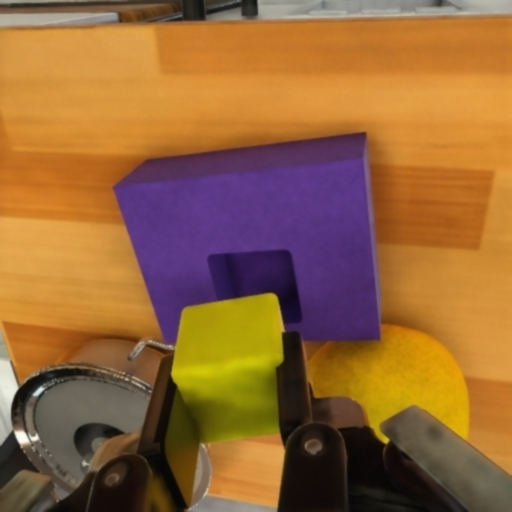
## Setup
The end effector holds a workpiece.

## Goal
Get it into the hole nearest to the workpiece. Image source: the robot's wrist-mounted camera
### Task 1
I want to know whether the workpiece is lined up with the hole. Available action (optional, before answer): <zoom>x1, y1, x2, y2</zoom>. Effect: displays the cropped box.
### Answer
<zoom>160, 190, 410, 440</zoom>
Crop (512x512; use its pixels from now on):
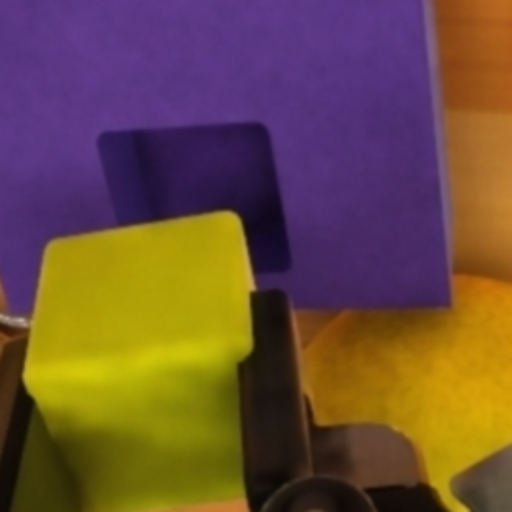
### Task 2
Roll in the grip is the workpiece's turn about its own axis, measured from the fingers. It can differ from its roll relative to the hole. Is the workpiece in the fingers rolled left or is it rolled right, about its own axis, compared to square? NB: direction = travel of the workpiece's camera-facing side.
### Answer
Right
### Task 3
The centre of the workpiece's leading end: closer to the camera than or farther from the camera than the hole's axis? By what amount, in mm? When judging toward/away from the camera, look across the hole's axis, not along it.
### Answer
0 mm
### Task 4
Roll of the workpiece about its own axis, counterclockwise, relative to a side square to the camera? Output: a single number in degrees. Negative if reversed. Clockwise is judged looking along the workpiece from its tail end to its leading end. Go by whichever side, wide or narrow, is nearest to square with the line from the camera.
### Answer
13
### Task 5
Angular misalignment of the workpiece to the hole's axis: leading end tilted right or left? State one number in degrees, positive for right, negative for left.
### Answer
-13
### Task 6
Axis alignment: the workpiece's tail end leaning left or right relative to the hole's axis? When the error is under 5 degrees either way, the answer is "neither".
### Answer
Right
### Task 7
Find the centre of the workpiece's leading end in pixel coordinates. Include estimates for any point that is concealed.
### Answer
(160, 294)
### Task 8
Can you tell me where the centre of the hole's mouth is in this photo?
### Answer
(195, 203)
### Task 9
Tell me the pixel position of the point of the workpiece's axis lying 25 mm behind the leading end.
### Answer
(157, 417)
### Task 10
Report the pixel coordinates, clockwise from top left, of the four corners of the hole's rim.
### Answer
(93, 132), (267, 120), (293, 272), (131, 276)
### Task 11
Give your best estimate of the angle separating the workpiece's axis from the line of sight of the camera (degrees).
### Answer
40 degrees
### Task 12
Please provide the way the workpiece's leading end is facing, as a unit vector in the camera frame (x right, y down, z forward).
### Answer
[-0.02, -0.52, 0.85]
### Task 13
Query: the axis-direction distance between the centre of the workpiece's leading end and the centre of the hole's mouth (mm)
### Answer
25 mm
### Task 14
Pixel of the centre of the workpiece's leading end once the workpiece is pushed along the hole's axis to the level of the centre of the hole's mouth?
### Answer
(195, 205)
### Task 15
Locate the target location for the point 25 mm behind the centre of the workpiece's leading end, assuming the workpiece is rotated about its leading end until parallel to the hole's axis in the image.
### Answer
(114, 409)
